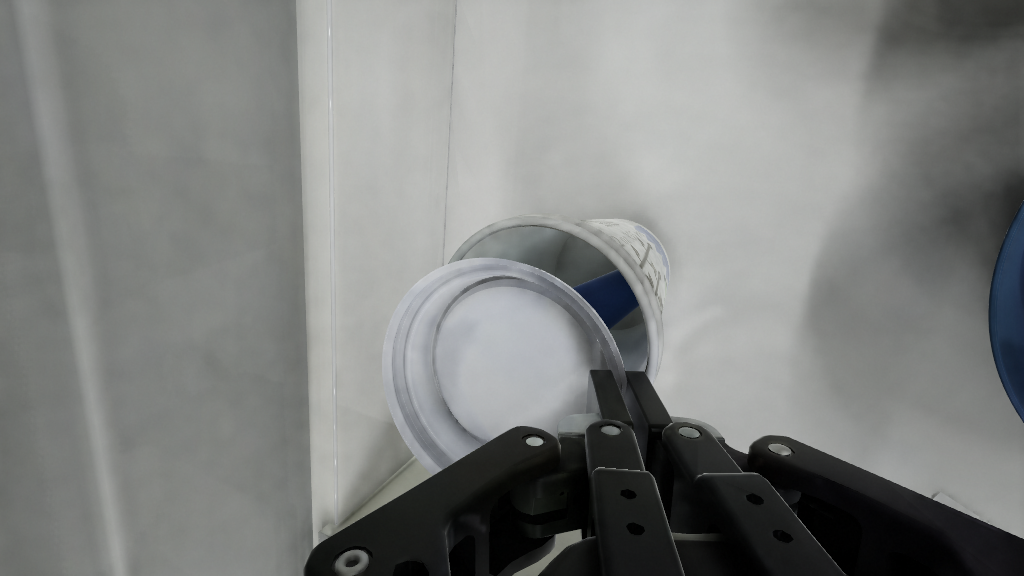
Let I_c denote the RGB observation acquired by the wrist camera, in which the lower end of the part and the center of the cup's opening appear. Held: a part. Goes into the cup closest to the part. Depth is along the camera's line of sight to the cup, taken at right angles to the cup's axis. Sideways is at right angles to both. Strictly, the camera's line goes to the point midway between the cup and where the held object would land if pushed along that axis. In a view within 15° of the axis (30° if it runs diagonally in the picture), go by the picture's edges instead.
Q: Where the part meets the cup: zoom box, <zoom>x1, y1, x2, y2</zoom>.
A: <zoom>270, 116, 730, 576</zoom>
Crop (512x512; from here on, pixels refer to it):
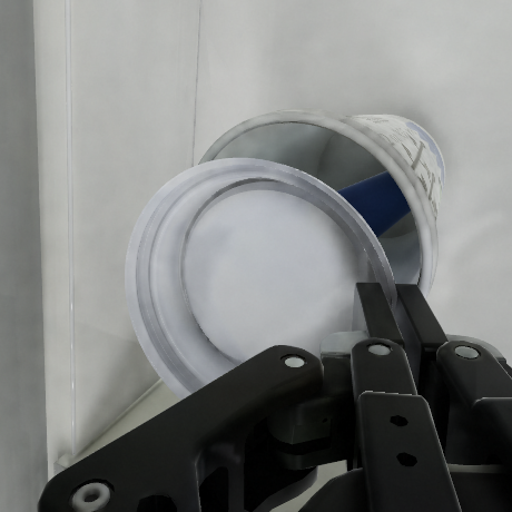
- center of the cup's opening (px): x=295, y=245
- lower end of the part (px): x=273, y=283
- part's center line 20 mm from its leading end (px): x=249, y=305
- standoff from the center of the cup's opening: 5.2 mm
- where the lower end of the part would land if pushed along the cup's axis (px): x=280, y=277
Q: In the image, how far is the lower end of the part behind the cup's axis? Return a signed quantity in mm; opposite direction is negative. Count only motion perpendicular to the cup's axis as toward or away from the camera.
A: 13.0
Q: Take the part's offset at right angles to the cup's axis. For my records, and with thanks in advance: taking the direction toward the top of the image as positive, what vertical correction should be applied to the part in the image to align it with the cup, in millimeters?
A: +5.1 mm
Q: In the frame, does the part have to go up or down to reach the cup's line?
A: It has to go up in the frame.
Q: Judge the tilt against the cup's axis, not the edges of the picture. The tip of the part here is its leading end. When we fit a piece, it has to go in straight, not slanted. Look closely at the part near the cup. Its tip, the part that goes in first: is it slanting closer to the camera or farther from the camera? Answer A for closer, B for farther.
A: B
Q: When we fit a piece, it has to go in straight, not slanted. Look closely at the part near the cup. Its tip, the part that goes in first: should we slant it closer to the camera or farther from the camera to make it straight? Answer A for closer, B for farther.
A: A
